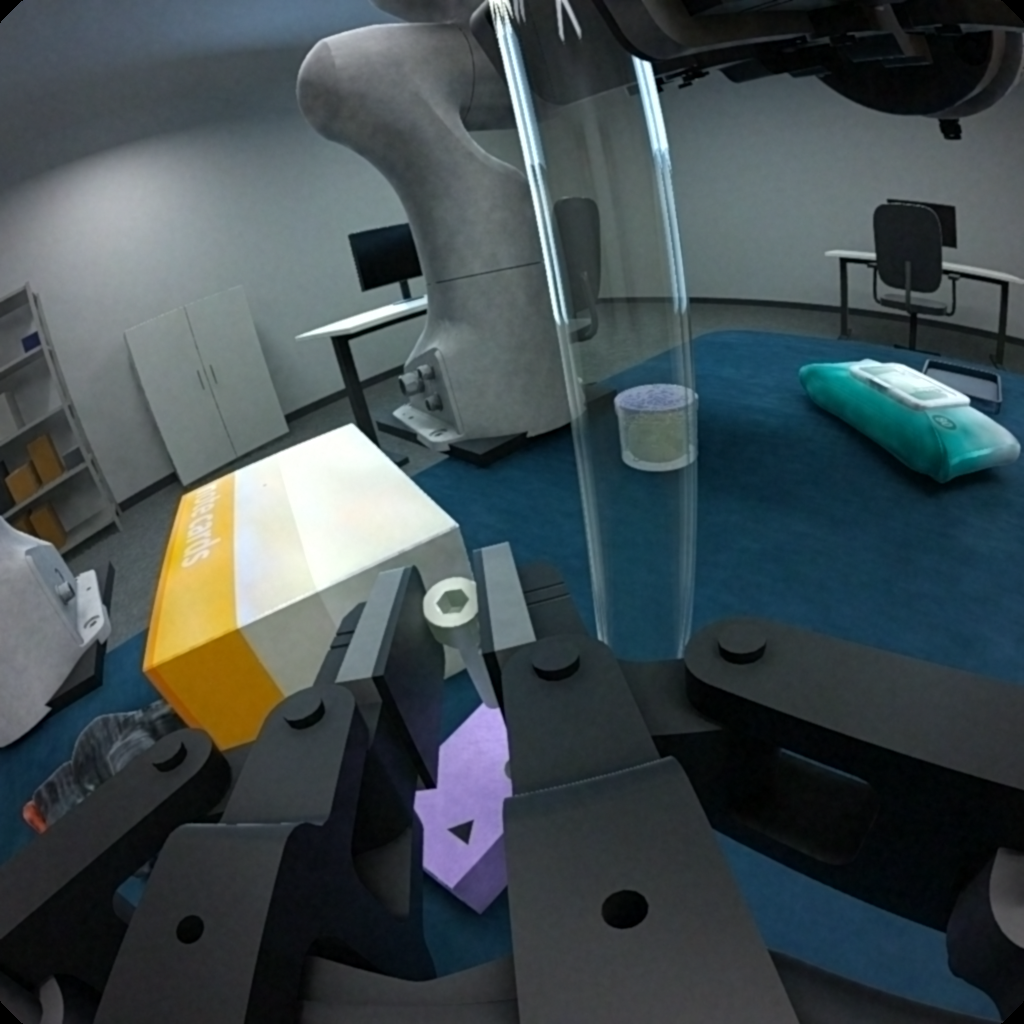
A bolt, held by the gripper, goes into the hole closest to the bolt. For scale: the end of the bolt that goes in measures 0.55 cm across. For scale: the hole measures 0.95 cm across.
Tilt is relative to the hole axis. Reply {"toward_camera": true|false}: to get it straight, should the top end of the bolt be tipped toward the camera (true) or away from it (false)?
{"toward_camera": false}

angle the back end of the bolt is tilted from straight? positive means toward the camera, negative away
+12°

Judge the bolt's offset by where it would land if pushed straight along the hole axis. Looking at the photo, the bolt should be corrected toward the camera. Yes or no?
Yes
